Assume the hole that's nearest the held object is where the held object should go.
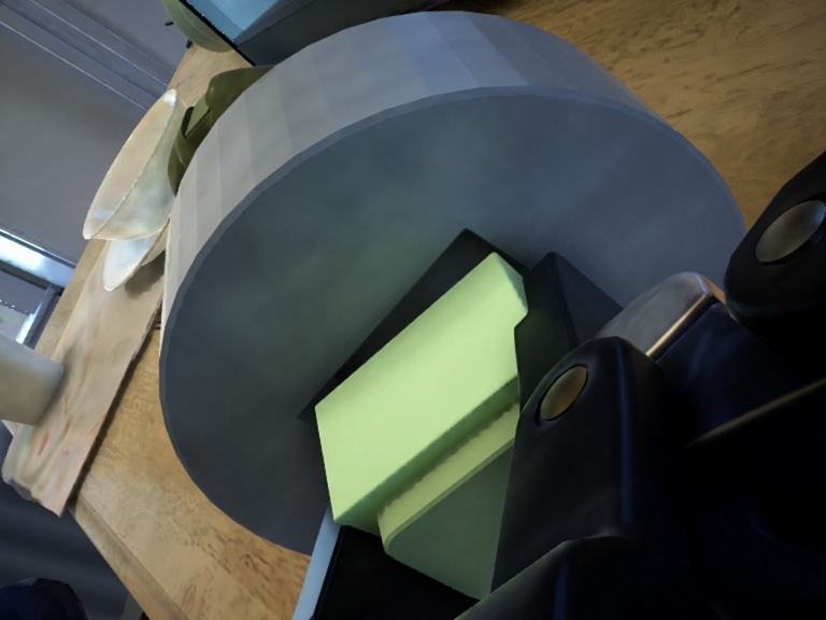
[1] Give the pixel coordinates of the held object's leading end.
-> (475, 388)
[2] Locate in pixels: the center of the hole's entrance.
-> (473, 379)
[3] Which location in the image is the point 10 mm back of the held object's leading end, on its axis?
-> (497, 439)
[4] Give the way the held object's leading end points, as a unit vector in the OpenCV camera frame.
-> [-0.21, -0.58, 0.79]
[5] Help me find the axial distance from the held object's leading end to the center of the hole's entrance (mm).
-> 5.0 mm
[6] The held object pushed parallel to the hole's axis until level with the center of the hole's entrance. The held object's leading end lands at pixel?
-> (466, 365)
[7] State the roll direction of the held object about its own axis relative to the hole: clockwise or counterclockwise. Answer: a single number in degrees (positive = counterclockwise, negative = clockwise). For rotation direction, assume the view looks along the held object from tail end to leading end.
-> -8
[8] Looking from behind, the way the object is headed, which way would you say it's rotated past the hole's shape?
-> Clockwise.
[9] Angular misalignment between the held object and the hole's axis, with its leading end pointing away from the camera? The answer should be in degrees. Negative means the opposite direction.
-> 0
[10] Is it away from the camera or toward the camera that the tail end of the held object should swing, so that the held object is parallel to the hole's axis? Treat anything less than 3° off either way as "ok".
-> ok
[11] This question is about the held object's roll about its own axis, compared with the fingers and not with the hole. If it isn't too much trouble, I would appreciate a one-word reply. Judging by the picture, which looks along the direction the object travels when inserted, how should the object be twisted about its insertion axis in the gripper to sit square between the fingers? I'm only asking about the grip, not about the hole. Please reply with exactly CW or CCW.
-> CCW
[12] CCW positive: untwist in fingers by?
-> +8°
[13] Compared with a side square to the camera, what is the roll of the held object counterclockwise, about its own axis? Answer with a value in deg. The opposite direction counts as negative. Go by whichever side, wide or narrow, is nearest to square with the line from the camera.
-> 23
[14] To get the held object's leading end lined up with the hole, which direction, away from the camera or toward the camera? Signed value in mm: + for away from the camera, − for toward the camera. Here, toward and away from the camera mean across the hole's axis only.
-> 3.2
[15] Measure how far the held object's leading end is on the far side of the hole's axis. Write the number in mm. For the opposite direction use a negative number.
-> -3.2
